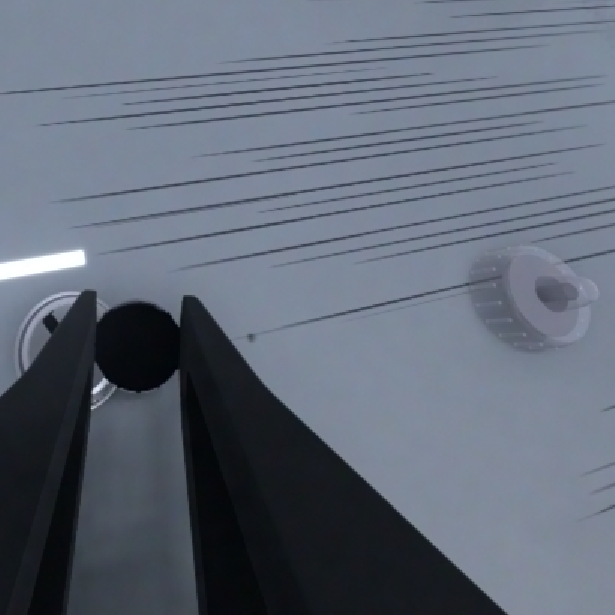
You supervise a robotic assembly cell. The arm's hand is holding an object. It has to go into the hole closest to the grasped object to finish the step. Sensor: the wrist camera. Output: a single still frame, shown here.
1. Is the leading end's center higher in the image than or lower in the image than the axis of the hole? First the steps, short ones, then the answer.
Leading end at [137, 342], hole at [74, 350]
Gap along the axis ≈ 16.3 mm
Pushed straight in, it lands at [123, 343]
Its miss has a component of 7.3 px up in the image
Scale that way ≈ 4.29 px/mm
Offset = 7.3 / 4.29 = 1.7 mm
So: higher
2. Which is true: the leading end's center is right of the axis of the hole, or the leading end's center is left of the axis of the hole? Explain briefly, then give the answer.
Leading end at [137, 342], hole at [74, 350]
Gap along the axis ≈ 16.3 mm
Pushed straight in, it lands at [123, 343]
Its miss has a component of 48.9 px right
Scale that way ≈ 3.9 px/mm
Offset = 48.9 / 3.9 = 12.5 mm
So: right
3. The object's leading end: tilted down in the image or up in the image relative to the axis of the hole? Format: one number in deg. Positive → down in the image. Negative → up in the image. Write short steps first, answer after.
Leading end at [137, 342]
10 mm back along its center line: [138, 361]
If it were straight, that would be at [148, 341]
The difference has a component of 19.7 px down in the image
At about 5.32 px/mm, that's 19.7 / 5.32 = 3.7 mm
Its back end leans asin(3.7 / 10) = 22° that way, so its leading end points up in the image
So: -22
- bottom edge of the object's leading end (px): [138, 387]
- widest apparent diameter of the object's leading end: 90 px
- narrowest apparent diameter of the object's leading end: 88 px
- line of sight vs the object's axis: 21°
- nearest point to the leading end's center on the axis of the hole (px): [81, 350]
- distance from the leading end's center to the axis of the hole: 12.6 mm
